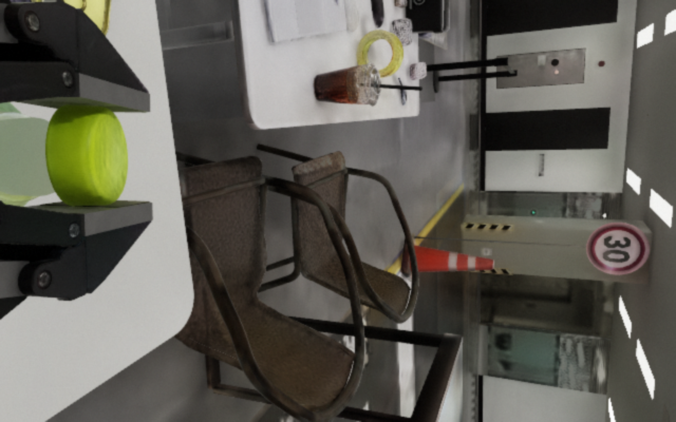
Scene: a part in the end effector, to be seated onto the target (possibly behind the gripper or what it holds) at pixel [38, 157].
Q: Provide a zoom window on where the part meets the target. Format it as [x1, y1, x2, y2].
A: [0, 50, 190, 240]
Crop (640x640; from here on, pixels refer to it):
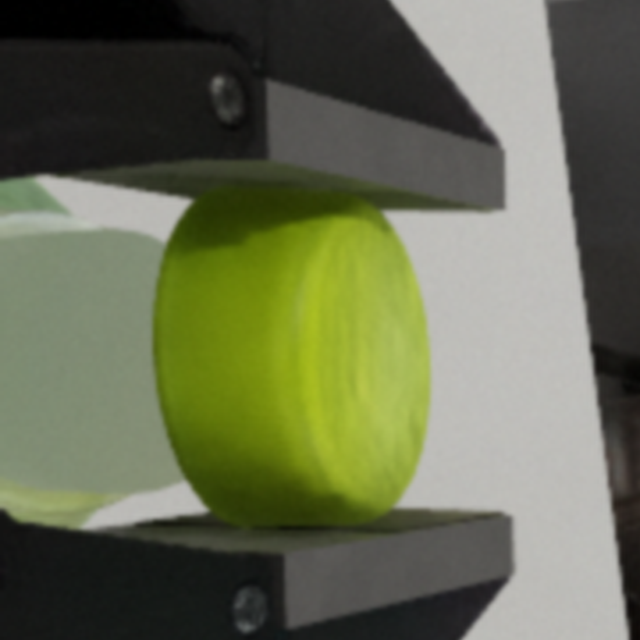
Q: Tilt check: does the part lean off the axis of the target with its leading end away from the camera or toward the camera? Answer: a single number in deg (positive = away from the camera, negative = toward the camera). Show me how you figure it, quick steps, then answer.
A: If it were straight, the part would be seen about 38° from end-on
It's seen about 65° from end-on
Its back end leans 65 - 38 = 27° away from the camera, so its leading end points toward the camera
Answer: -27
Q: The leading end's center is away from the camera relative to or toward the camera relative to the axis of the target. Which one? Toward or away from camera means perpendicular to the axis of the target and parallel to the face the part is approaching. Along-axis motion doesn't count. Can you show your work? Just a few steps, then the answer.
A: Leading end at x=244, y=359, target at x=128, y=362
Gap along the axis ≈ 22.0 mm
Pushed straight on, it lands at x=82, y=362
Its miss has a component of 46.7 px toward the camera
Scale that way ≈ 10.08 px/mm
Offset = 46.7 / 10.08 = 4.6 mm
Answer: Toward
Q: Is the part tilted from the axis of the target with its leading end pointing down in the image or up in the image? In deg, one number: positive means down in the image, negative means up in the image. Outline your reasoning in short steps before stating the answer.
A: Leading end at x=244, y=359
10 mm back along its center line: x=358, y=359
If it were straight, that would be at x=324, y=357
The difference has a component of 2.6 px down in the image
At about 11.27 px/mm, that's 2.6 / 11.27 = 0.2 mm
Its back end leans asin(0.2 / 10) = 1° that way, so its leading end points up in the image
Answer: -1
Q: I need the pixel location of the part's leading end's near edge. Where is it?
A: x=152, y=363
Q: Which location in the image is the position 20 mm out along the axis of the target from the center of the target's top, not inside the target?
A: x=273, y=359
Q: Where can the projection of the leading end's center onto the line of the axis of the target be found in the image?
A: x=289, y=359
